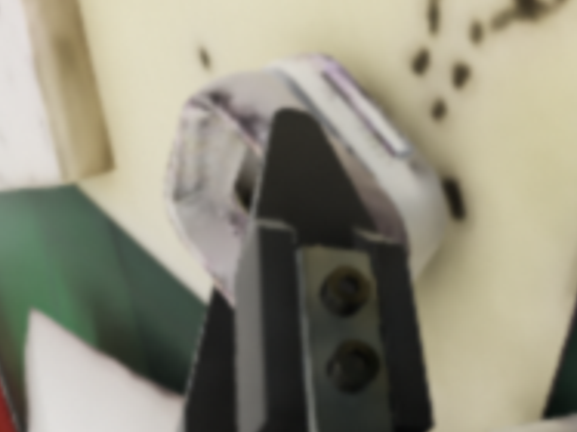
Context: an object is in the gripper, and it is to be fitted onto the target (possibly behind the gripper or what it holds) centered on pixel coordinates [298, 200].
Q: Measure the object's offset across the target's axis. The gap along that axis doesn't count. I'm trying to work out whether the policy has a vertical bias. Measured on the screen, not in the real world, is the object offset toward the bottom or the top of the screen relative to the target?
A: Bottom
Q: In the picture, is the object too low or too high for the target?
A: It's too low in the picture.
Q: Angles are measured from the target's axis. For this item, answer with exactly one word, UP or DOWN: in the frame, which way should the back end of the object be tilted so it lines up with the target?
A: UP
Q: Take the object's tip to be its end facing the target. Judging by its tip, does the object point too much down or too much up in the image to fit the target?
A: up
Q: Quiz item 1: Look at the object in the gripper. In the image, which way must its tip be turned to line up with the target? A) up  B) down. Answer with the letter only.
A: B
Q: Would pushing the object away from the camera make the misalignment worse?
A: No
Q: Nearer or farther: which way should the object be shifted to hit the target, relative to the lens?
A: Farther
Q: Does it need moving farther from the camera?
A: Yes.
